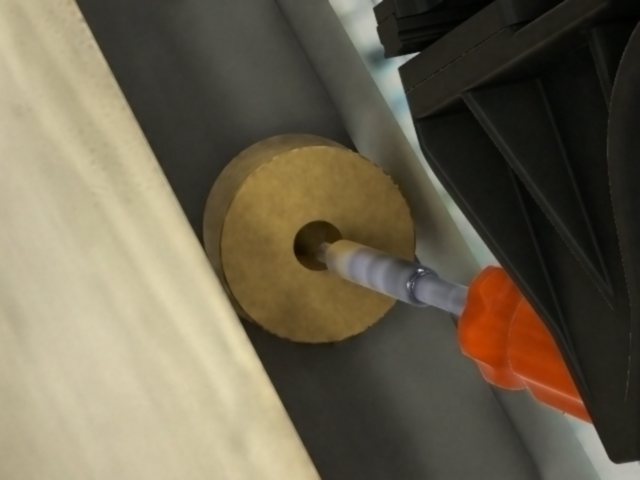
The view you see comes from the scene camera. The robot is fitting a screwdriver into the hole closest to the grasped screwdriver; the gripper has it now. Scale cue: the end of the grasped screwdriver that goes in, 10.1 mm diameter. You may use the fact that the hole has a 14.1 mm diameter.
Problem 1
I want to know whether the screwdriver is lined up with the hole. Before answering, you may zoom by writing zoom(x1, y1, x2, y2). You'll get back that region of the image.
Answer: zoom(270, 190, 380, 300)
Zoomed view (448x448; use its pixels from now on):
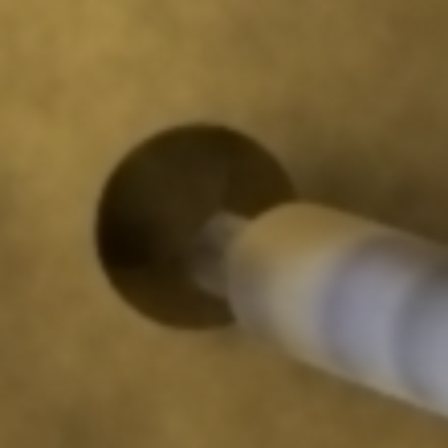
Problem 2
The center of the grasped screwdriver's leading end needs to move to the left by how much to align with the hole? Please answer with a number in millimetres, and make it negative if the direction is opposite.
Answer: -0.4
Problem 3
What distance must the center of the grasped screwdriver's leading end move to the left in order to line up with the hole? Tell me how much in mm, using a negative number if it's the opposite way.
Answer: -0.4
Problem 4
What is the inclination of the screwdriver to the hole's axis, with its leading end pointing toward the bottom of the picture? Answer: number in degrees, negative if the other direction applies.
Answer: -1
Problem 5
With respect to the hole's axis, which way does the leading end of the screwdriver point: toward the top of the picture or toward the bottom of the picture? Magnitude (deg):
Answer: 1° up
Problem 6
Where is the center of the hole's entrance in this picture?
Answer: (198, 227)
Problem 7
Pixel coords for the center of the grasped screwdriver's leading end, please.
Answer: (208, 245)
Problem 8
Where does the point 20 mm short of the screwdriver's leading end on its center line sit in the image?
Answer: (337, 292)
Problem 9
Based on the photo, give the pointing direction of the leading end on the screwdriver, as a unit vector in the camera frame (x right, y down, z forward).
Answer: [-0.42, -0.15, 0.90]
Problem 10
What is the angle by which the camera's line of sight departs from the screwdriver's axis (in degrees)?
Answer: 26
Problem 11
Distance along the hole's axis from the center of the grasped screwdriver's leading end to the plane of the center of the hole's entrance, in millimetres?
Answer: Can't tell exactly when looking along the axis: roughly 0 to 35 mm. A side view would settle it.
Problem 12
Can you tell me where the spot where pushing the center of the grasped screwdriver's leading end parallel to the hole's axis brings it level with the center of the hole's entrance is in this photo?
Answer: (192, 232)
